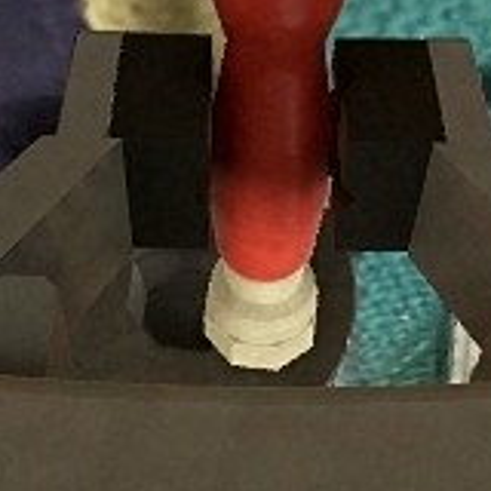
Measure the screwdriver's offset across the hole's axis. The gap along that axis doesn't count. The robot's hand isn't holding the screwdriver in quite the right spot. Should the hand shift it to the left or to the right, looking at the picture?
It should shift it to the left.
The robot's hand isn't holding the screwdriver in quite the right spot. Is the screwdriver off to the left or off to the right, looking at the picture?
It's off to the right.
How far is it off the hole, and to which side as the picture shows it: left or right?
10.3 mm to the right
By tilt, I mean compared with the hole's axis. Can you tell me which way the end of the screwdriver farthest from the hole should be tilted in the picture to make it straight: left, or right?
Left
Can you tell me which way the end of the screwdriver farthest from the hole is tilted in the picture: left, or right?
Right
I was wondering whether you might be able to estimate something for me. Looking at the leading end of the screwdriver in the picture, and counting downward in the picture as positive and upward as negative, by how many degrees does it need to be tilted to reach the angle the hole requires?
-20°
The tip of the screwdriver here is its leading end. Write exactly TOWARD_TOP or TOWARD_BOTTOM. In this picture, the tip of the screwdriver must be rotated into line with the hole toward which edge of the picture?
TOWARD_TOP
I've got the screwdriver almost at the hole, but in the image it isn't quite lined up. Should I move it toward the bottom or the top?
top
